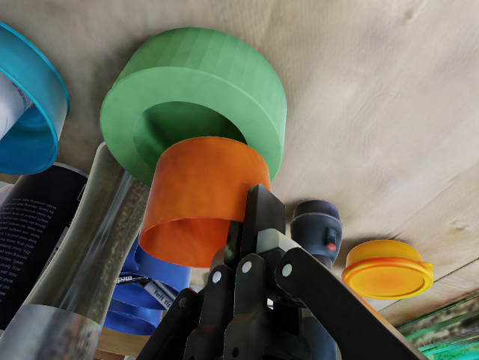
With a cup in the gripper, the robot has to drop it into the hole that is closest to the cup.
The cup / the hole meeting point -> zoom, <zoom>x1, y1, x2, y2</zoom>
<zoom>100, 80, 350, 330</zoom>
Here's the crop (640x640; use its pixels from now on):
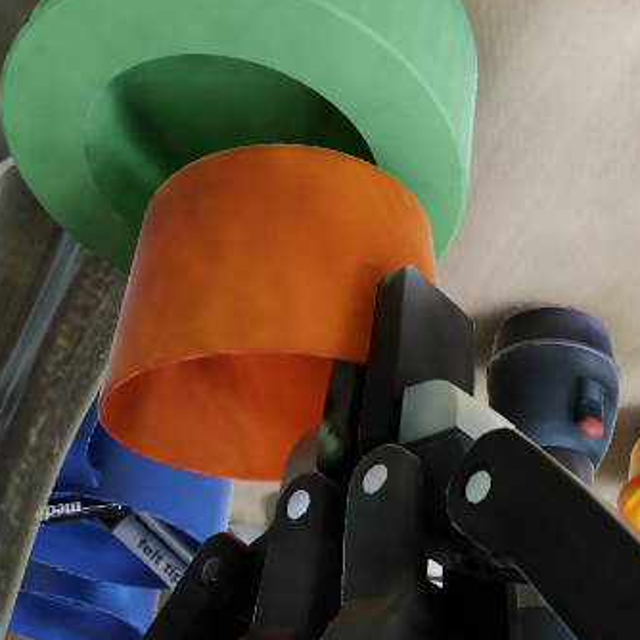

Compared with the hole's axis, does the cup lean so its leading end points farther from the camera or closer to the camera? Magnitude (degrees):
closer, 6°

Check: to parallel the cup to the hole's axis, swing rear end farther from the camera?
no

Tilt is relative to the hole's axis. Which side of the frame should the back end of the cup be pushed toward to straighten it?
Left

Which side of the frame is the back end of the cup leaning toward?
Right

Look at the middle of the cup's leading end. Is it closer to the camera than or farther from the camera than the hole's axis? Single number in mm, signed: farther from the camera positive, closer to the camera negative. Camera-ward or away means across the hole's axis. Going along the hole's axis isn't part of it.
2.8

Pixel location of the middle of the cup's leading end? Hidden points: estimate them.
(289, 223)

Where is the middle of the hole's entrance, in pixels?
(232, 179)

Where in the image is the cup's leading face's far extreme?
(264, 286)

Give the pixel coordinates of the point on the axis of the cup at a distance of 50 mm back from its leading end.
(277, 425)

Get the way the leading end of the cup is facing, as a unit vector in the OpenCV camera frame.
[0.01, -0.85, 0.53]

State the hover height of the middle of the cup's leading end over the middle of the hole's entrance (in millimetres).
5.6 mm

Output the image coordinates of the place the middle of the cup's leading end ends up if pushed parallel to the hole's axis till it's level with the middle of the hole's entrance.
(293, 206)
